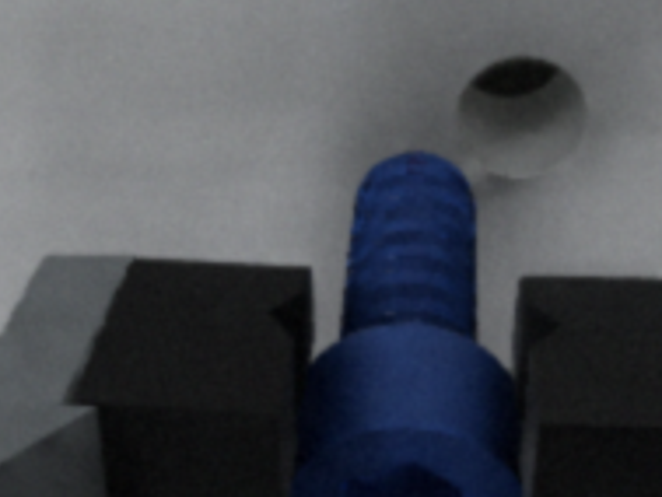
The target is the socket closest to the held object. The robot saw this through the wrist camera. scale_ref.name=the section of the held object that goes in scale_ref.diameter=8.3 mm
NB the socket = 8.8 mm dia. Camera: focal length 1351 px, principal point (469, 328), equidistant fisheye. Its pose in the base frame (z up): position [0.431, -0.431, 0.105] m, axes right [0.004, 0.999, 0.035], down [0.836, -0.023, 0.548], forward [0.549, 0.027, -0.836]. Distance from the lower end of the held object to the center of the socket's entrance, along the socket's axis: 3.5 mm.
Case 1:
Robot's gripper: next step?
Swing the held object's back end 6° to the near side, pivoting on its leading end. Shift the held object 7.7 mm right and 4.0 mm to the near side. Then push it straight in.

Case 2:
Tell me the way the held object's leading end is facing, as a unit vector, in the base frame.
[-0.11, 0.02, -0.99]

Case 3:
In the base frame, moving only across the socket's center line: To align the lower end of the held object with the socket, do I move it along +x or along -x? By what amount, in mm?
4.5 mm -x

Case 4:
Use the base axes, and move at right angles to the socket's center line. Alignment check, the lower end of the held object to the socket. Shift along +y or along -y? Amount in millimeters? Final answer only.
7.4 mm +y

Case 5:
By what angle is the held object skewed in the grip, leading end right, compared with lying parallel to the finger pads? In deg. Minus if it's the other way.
-1

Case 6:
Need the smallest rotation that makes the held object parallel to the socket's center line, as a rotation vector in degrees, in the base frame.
[-1, -6, 0]
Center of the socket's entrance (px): (521, 119)
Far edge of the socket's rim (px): (525, 177)
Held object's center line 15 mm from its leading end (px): (411, 345)
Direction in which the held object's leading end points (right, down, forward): [-0.01, -0.64, 0.77]
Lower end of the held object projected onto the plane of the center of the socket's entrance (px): (416, 179)
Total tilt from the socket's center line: 6°
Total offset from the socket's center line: 8.6 mm
